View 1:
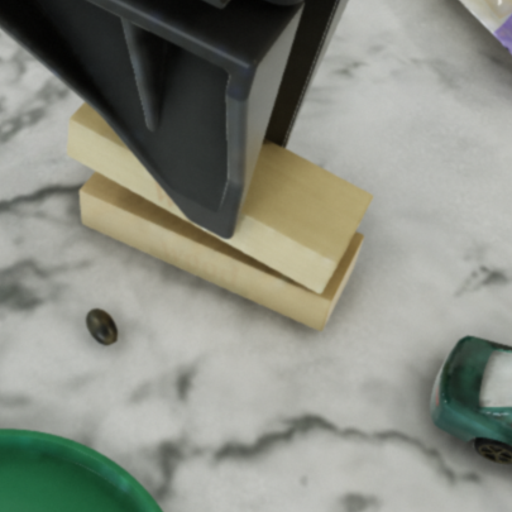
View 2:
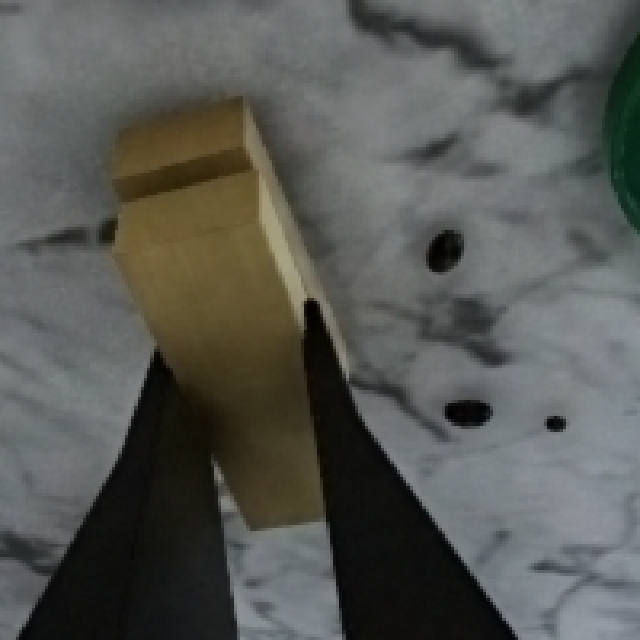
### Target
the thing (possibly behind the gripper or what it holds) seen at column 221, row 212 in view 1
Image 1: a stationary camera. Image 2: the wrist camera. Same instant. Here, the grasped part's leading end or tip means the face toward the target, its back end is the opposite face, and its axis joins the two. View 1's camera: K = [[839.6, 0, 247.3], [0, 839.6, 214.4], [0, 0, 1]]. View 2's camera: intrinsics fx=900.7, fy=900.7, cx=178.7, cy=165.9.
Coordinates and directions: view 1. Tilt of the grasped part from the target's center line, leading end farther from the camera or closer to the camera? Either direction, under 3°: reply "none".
Farther
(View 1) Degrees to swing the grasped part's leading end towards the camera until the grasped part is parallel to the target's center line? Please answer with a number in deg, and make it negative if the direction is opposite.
4
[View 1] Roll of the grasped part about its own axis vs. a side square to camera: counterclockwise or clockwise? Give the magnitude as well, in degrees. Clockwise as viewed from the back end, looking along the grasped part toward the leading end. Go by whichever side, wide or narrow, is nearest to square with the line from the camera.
14° clockwise
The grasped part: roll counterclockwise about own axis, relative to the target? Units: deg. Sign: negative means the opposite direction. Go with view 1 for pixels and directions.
0
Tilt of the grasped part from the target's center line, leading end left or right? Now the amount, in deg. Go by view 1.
7° left
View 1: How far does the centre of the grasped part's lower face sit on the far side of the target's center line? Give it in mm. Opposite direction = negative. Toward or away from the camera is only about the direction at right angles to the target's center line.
-0.2
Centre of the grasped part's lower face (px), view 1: [213, 191]
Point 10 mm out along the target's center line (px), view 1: [224, 187]
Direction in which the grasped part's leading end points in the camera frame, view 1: [-0.21, 0.56, 0.80]
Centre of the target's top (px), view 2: [243, 299]
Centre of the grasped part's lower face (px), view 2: [253, 338]
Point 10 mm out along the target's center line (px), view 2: [243, 339]
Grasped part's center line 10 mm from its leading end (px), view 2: [254, 377]
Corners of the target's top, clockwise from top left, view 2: [106, 180], [246, 143], [353, 394], [240, 415]
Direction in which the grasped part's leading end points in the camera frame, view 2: [0.07, -0.54, 0.84]
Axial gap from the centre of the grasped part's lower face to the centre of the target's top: 8.2 mm
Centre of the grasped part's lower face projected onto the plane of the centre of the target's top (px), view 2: [252, 305]
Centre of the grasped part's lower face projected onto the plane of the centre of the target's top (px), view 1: [211, 211]
